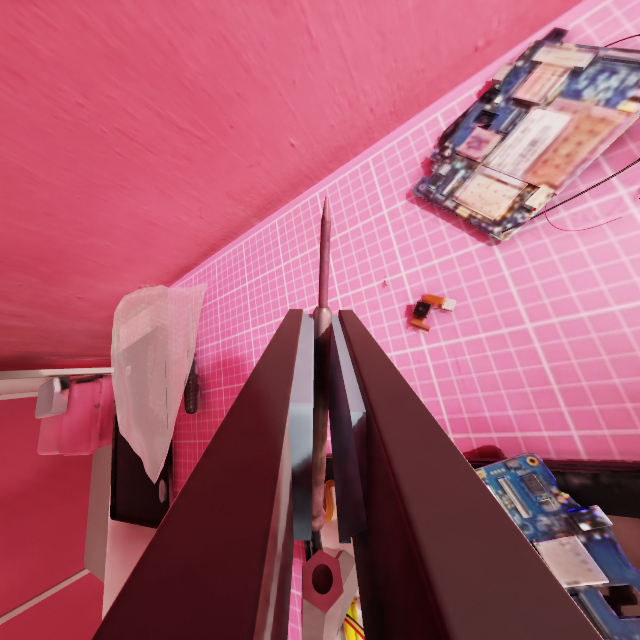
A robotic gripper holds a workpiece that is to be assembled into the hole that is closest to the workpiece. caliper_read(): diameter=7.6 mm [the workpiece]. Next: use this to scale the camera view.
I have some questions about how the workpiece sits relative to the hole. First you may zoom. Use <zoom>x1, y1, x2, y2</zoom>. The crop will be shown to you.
<zoom>210, 430, 410, 630</zoom>
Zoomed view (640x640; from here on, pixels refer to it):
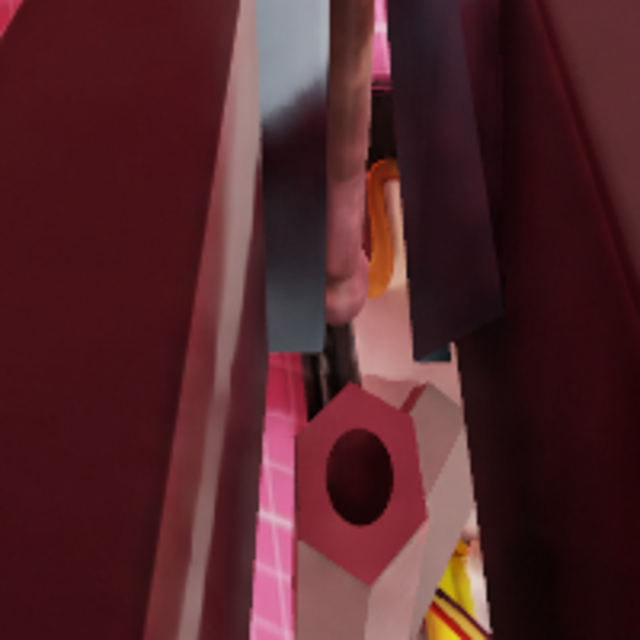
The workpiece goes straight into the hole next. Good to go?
No. Tilt the workpiece's rear end 4° closer to the camera, pivoting on its leading end. Shift the workpiece 4.5 mm right and 4.7 mm closer to the camera. Then slide it straight in.
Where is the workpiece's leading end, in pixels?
(335, 290)
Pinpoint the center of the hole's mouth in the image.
(359, 475)
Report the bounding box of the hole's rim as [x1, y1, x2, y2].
[325, 428, 393, 526]
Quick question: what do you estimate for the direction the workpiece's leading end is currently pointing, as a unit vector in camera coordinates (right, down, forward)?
[-0.03, 0.95, 0.30]
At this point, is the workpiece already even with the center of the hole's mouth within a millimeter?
No
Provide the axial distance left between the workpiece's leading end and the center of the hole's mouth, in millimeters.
28.9 mm
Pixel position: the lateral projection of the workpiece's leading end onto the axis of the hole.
(371, 346)
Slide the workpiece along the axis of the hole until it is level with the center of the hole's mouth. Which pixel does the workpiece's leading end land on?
(328, 419)
